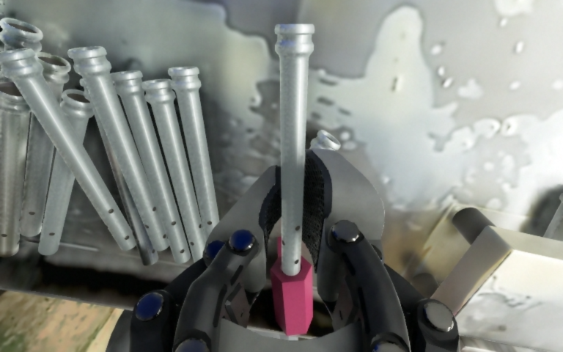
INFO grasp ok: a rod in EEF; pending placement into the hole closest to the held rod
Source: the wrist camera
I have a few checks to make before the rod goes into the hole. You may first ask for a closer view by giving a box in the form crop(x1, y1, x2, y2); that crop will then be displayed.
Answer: crop(240, 200, 340, 300)
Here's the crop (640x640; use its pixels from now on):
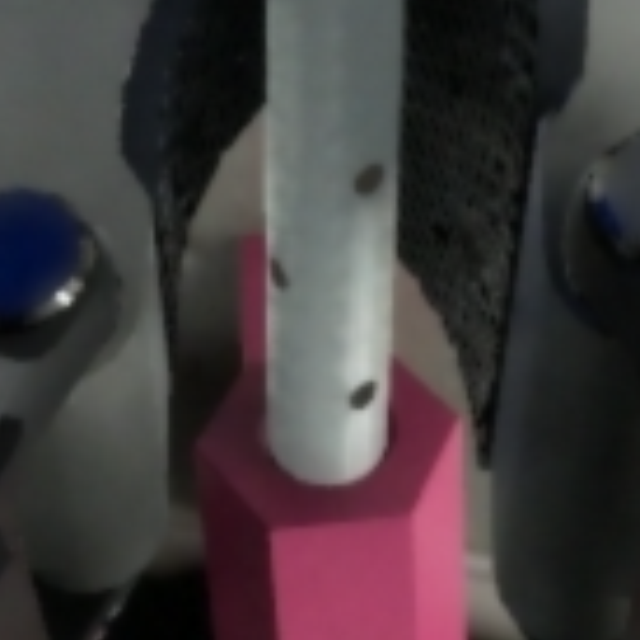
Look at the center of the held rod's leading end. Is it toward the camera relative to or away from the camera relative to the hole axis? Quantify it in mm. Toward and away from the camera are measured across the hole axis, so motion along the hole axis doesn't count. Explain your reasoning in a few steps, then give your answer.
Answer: Leading end at x=327, y=440, hole at x=327, y=429
Gap along the axis ≈ 0.7 mm
Pushed straight in, it lands at x=327, y=445
Its miss has a component of 15.6 px toward the camera
Scale that way ≈ 8.1 px/mm
Offset = 15.6 / 8.1 = 1.9 mm
Answer: 1.9 mm toward
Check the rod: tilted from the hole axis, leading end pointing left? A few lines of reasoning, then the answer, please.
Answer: Leading end at x=327, y=440
30 mm back along its center line: x=331, y=191
If it were straight, that would be at x=310, y=183
The difference has a component of 19.8 px right
At about 11.64 px/mm, that's 19.8 / 11.64 = 1.7 mm
Its back end leans asin(1.7 / 30) = 3° that way, so its leading end points left
Answer: Yes
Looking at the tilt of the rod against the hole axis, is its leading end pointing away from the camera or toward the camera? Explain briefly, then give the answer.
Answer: Leading end at x=327, y=440
30 mm back along its center line: x=331, y=191
If it were straight, that would be at x=310, y=183
The difference has a component of 8.4 px toward the camera
At about 7.43 px/mm, that's 8.4 / 7.43 = 1.1 mm
Its back end leans asin(1.1 / 30) = 2° that way, so its leading end points away from the camera
Answer: Away
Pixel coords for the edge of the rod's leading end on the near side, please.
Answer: x=330, y=488
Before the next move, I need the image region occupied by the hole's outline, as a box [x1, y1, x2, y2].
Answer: [259, 379, 396, 484]
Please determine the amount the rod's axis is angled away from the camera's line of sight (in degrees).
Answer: 42
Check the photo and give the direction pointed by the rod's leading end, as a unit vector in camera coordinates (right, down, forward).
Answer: [0.01, 0.87, 0.49]
